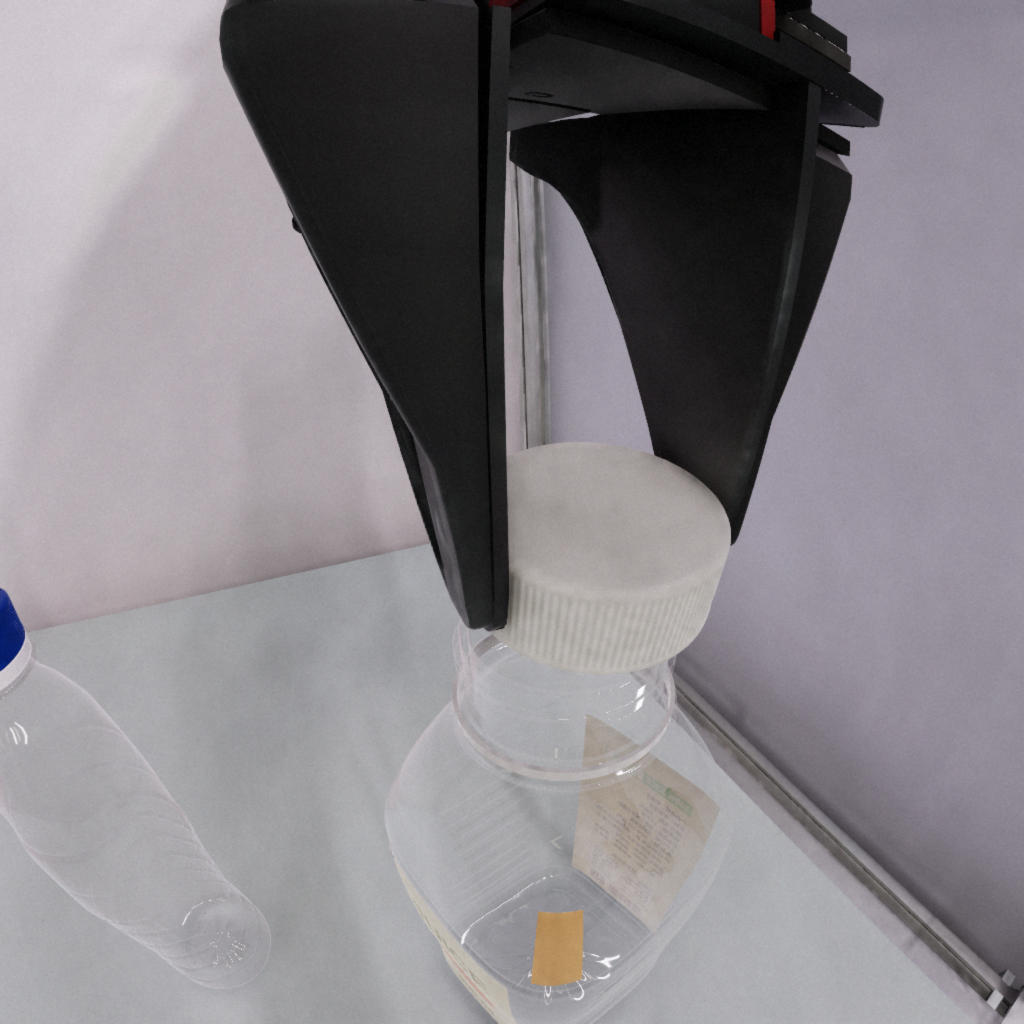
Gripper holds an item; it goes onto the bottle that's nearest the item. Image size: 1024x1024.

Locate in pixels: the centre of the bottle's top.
(565, 619)
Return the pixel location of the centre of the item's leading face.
(590, 576)
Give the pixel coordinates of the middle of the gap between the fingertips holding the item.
(576, 538)
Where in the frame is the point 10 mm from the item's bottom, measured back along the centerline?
(597, 530)
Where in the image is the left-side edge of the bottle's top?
(459, 614)
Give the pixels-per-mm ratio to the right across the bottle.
5.8
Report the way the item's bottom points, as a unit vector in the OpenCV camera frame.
[-0.02, 0.82, 0.57]
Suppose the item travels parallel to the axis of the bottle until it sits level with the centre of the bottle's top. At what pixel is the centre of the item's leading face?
(588, 604)
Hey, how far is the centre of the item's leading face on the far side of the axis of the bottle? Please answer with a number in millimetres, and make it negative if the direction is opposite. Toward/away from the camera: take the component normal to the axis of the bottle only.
+5
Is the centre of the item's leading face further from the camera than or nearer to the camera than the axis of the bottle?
Further
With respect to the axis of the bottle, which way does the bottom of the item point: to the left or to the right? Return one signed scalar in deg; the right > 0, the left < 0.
-5
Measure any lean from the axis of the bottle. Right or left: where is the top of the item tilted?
right
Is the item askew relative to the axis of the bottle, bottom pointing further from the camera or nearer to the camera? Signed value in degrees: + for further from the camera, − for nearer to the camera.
+9
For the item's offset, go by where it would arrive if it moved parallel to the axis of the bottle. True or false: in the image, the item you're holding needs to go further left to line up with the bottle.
True
